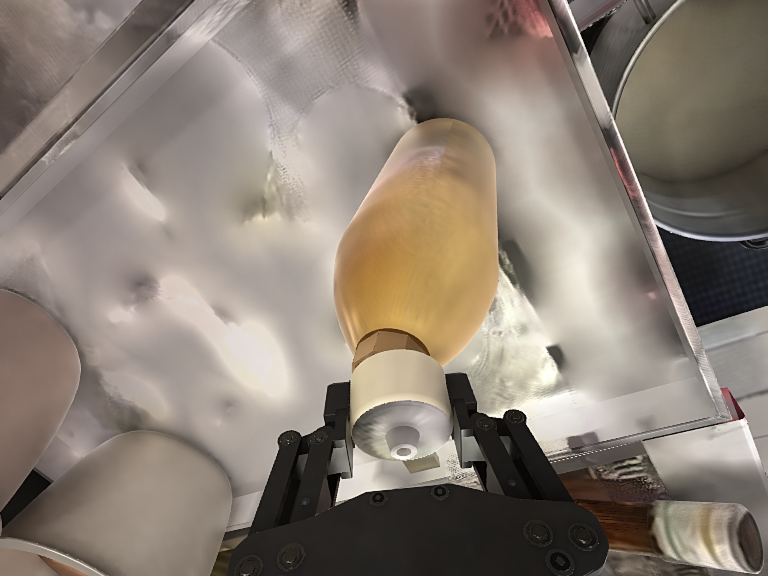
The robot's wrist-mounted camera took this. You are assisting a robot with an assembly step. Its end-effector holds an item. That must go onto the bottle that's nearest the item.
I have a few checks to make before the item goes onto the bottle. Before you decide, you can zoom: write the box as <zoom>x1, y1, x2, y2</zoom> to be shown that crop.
<zoom>300, 280, 520, 500</zoom>
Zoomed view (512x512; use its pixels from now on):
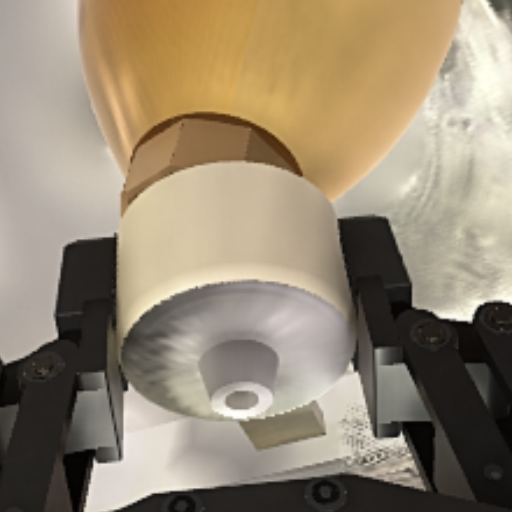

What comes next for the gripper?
Tilt the item's back end 13 degrees to the left and 2 degrees toward the viewer, pivoting on its leading end. Shift the item 4.3 mm to the left and 6.9 mm away from the viewer. Then guide it straight on.

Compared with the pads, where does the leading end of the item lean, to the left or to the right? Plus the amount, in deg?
right, 1 degree
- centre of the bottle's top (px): [202, 233]
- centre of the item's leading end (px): [227, 235]
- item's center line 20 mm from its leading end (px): [235, 336]
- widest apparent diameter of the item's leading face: 222 px
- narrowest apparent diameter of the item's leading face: 150 px
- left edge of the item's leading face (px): [116, 227]
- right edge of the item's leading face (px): [335, 243]
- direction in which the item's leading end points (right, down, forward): [-0.04, -0.60, 0.80]
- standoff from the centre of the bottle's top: 5.8 mm
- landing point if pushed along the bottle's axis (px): [232, 211]
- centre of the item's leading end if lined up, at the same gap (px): [196, 257]
